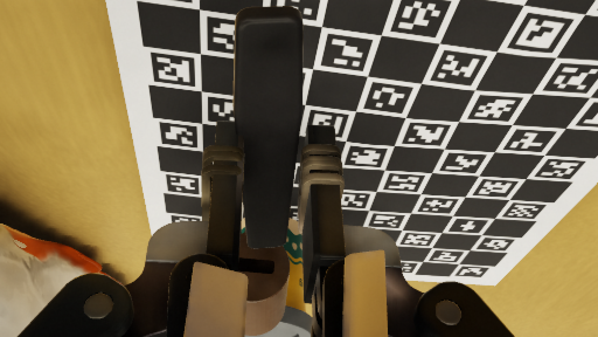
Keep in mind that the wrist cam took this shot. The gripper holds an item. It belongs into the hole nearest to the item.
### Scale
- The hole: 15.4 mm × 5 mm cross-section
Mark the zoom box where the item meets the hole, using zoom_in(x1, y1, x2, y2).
zoom_in(160, 150, 320, 310)
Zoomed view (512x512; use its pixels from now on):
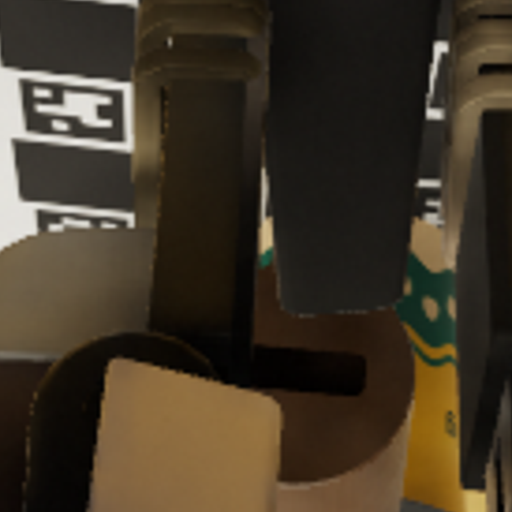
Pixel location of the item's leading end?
[342, 299]
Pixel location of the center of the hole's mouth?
[295, 369]
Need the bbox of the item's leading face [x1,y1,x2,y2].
[285, 278, 399, 321]
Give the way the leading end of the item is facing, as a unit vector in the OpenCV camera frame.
[-0.05, 0.52, 0.86]
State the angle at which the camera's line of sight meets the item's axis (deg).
24°
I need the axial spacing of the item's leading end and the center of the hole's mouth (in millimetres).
17 mm
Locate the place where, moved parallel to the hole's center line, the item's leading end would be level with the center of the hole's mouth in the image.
[340, 364]
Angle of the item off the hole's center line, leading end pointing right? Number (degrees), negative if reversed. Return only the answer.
0
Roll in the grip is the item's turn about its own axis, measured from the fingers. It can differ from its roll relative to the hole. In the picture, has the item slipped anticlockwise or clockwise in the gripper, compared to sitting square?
anticlockwise
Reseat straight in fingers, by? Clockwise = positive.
+7°
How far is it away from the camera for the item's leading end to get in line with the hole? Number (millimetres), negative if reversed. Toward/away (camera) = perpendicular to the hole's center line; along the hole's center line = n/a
-1
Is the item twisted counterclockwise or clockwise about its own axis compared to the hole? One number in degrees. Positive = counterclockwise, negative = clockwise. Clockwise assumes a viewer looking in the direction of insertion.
12
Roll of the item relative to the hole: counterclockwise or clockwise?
counterclockwise
